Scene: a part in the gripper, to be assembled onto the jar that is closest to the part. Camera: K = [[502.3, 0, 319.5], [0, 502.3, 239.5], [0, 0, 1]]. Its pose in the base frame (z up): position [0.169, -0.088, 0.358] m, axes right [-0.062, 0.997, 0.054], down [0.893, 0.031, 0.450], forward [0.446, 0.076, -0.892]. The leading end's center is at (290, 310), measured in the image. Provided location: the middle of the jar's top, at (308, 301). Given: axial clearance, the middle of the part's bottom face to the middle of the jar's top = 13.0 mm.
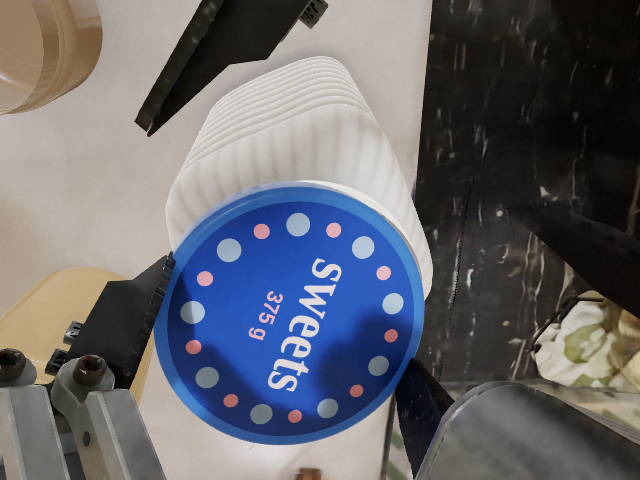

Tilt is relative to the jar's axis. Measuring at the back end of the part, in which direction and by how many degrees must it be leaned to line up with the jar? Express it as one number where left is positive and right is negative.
+8°
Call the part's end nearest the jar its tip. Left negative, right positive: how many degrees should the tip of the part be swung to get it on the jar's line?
8°
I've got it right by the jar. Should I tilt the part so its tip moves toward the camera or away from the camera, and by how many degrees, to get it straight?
Tip toward the camera, 14°
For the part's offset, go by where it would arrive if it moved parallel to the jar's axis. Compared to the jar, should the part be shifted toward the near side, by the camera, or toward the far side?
Toward the far side, 5 mm.
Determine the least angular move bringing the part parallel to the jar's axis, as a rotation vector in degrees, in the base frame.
[7, 14, 0]
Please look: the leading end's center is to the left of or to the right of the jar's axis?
left
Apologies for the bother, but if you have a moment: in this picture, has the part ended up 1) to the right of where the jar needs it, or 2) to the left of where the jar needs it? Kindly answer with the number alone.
2
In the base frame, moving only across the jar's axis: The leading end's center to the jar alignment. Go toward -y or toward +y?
+y
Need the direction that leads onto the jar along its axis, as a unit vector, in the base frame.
[0.00, 0.00, -1.00]
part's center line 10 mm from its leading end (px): (295, 321)
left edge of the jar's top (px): (190, 306)
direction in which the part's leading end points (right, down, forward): [-0.19, -0.22, 0.96]
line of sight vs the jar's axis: 34°
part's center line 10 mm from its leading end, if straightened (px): (291, 328)
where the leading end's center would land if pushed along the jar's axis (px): (290, 289)
